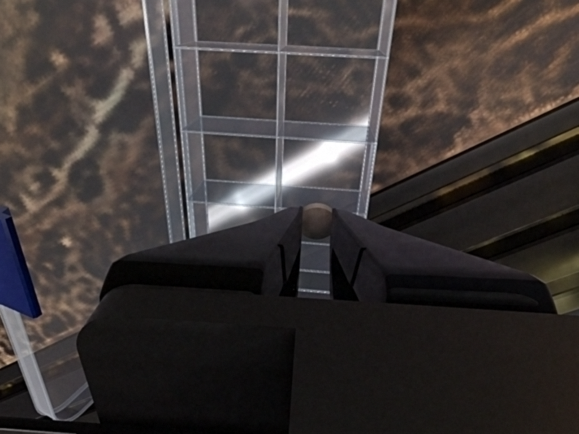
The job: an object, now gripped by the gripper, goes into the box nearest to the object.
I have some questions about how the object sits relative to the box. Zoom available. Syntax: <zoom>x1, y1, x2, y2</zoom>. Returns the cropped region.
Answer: <zoom>180, 60, 410, 290</zoom>
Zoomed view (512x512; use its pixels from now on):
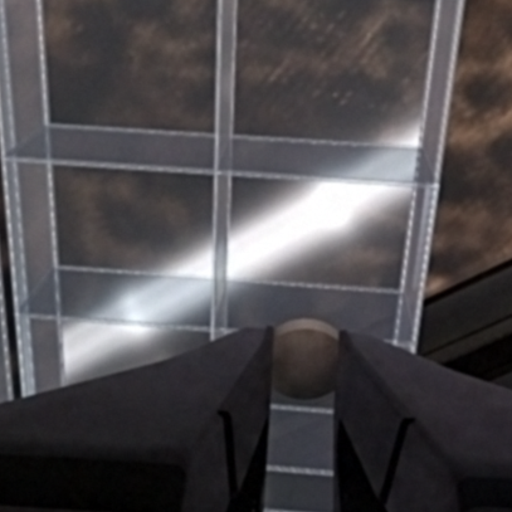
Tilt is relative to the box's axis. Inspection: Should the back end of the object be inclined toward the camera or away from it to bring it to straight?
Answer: The back end should be inclined 6.9° toward the camera.
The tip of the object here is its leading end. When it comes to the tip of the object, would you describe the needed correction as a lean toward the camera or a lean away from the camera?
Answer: Away
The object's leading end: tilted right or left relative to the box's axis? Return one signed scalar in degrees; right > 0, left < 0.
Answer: -3.2
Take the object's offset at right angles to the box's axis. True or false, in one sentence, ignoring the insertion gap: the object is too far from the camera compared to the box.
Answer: True, it is too far from the camera.
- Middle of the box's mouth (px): (318, 260)
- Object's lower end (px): (304, 350)
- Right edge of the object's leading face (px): (347, 351)
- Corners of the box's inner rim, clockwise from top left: (218, 174), (432, 188), (411, 341), (214, 326)
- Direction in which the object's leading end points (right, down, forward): [0.04, -0.57, 0.82]
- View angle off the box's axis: 22.1°
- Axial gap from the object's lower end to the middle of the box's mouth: 11.2 mm
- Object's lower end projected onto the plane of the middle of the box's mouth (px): (307, 315)
